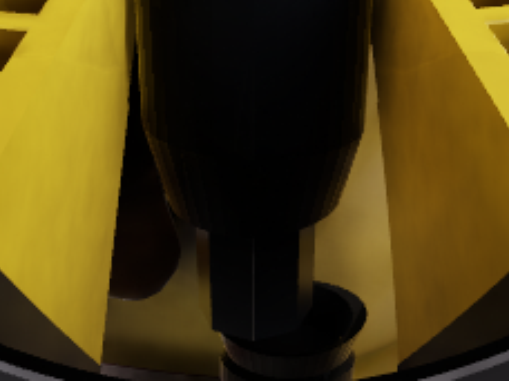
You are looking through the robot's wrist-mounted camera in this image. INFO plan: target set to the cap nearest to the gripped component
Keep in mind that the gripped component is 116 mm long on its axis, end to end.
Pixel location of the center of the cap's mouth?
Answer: (291,316)
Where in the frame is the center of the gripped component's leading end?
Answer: (255,307)
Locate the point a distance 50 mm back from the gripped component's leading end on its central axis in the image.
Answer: (257,47)
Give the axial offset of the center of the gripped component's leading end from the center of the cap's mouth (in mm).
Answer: 4.4 mm
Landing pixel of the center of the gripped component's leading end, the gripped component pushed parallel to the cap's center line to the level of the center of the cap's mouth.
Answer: (254,325)
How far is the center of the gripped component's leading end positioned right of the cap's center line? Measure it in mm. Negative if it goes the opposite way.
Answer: -6.3
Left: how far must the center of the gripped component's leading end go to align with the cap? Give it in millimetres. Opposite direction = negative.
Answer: -6.3
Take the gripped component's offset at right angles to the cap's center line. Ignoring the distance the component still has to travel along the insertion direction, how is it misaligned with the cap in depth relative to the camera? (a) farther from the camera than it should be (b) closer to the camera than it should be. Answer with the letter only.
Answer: b
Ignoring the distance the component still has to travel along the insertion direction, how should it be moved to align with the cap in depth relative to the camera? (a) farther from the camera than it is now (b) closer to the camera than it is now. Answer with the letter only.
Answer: a
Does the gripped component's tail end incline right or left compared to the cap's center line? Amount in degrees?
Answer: left, 1°
